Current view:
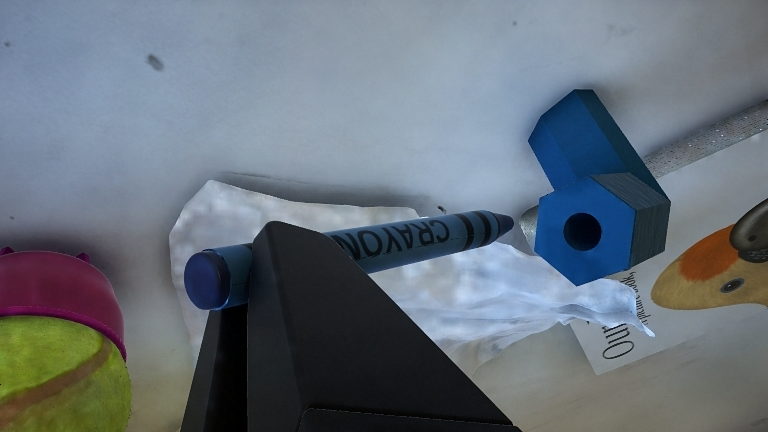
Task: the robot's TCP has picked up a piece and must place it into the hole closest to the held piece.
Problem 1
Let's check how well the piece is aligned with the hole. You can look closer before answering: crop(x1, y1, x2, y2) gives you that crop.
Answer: crop(380, 90, 630, 340)
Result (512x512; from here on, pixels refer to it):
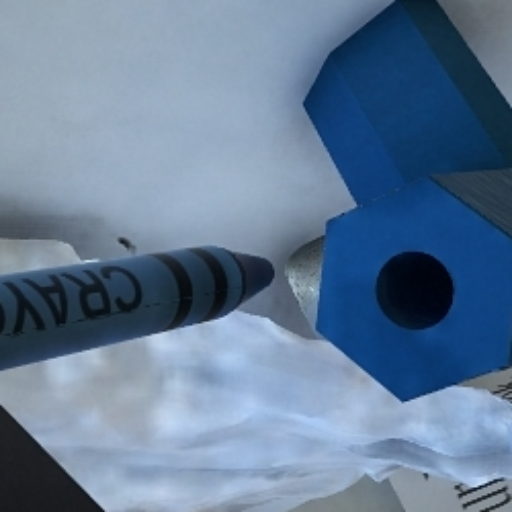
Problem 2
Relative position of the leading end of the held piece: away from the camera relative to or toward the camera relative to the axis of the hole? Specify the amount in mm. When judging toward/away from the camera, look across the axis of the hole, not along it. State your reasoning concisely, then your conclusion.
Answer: Leading end at (261, 272), hole at (413, 290)
Gap along the axis ≈ 29.2 mm
Pushed straight in, it lands at (359, 253)
Its miss has a component of 43.4 px away from the camera
Scale that way ≈ 7.51 px/mm
Offset = 43.4 / 7.51 = 5.8 mm
=> Away, 5.8 mm
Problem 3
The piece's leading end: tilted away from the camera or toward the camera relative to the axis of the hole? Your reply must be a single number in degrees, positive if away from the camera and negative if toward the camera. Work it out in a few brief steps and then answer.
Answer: Leading end at (261, 272)
30 mm back along its center line: (119, 299)
If it were straight, that would be at (122, 299)
The difference has a component of 4.0 px away from the camera
At about 8.99 px/mm, that's 4.0 / 8.99 = 0.4 mm
Its back end leans asin(0.4 / 30) = 1° that way, so its leading end points toward the camera
=> -1
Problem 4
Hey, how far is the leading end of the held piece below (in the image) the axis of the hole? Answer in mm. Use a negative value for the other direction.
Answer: -6.2
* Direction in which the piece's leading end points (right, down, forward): [0.60, -0.08, 0.79]
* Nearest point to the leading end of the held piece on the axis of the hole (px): (322, 316)
